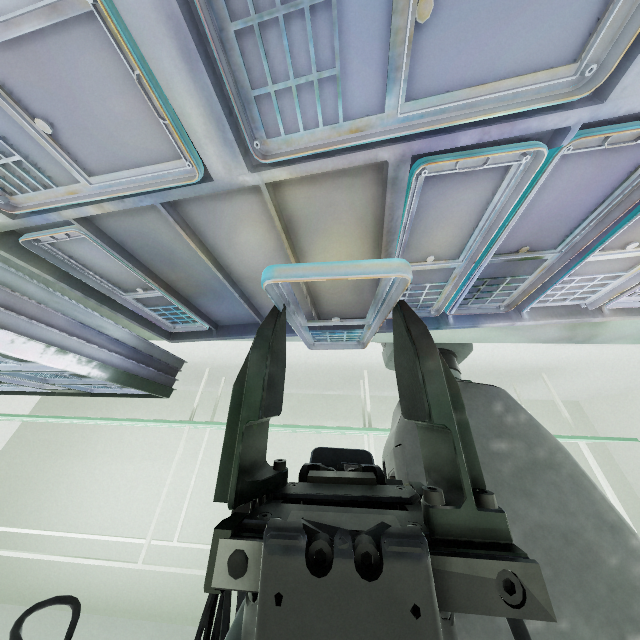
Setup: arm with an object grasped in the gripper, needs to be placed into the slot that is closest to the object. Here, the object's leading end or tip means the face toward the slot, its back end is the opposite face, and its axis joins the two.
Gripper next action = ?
Tilt the object's back end 13 deg to the near side, pivoting on its leading end. Twist it 6 deg counterclockwise, as seen from its back end. Move the object 3.3 mm right. Then push it straight in.
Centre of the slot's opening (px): (339, 277)
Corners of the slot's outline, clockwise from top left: (263, 183), (390, 155), (376, 322), (319, 326)
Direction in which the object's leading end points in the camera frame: [0.00, -0.94, 0.33]
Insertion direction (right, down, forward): [0.04, -0.85, 0.53]
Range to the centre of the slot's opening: 15.4 cm
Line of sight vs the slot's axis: 46 deg
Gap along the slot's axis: 38.2 mm
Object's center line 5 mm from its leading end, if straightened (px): (335, 326)
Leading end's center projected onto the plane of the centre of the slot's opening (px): (335, 277)
